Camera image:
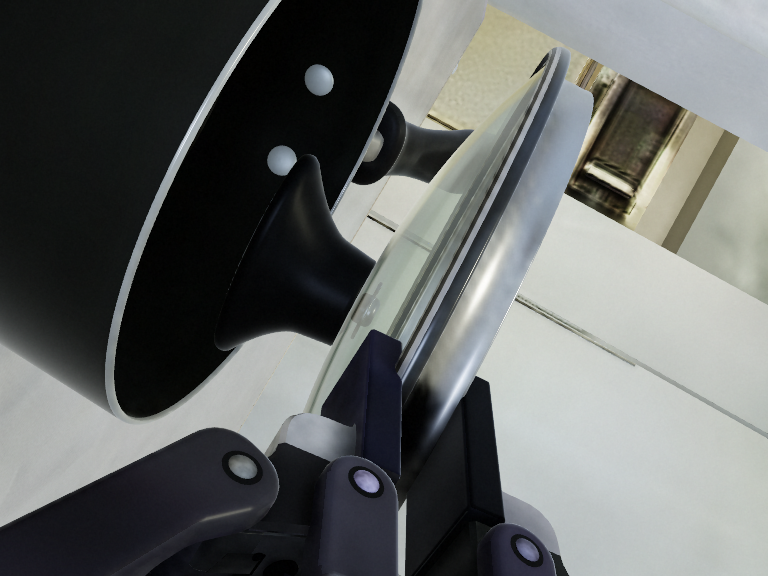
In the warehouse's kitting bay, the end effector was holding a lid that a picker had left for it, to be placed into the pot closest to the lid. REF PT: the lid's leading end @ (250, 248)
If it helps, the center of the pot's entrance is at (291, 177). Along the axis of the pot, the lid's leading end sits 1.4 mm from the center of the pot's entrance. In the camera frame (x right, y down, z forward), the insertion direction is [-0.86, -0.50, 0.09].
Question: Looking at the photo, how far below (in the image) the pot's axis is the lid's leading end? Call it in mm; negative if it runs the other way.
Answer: 23.3
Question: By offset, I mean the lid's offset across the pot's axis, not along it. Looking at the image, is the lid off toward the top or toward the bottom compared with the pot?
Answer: It's off toward the bottom of the image.
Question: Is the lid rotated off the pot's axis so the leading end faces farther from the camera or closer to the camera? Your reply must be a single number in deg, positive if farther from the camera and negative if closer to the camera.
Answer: -5
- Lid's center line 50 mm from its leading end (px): (407, 332)
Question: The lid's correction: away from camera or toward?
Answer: Away from the camera.
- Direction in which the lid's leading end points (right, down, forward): [-0.88, -0.47, 0.00]
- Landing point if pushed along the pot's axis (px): (246, 246)
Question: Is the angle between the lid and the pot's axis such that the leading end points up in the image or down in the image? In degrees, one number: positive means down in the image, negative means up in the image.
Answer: 2
